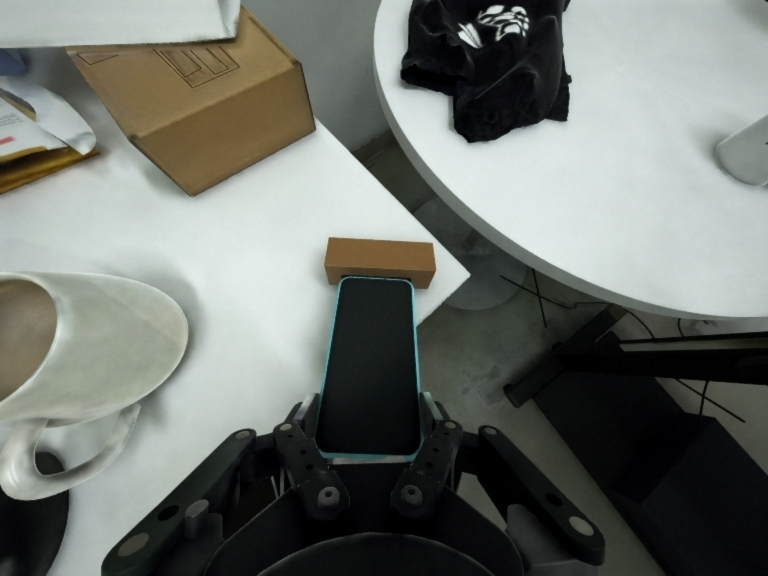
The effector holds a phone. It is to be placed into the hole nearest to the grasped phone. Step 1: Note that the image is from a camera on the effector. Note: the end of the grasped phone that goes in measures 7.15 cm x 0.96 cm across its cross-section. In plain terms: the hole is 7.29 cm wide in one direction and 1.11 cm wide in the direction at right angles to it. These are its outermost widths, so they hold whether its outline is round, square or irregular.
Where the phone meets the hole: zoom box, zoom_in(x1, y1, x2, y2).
zoom_in(260, 210, 550, 500)
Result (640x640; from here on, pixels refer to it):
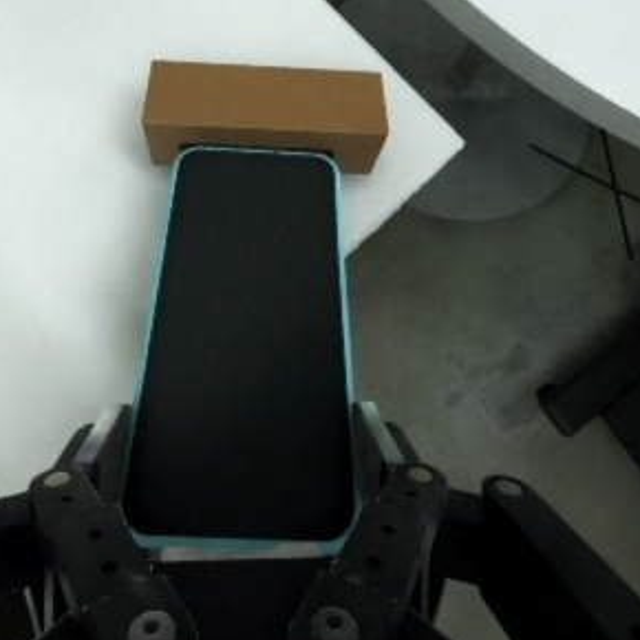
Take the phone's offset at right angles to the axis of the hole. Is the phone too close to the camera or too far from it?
Too close
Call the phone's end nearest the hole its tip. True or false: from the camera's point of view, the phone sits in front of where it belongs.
True
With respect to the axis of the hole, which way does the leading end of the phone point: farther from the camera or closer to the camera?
farther
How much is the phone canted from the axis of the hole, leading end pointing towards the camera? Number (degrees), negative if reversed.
-5
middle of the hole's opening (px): (257, 152)
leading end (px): (257, 153)
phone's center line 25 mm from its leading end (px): (255, 201)
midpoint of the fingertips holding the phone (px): (242, 417)
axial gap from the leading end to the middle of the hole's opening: 7.4 mm
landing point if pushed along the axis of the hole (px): (257, 139)
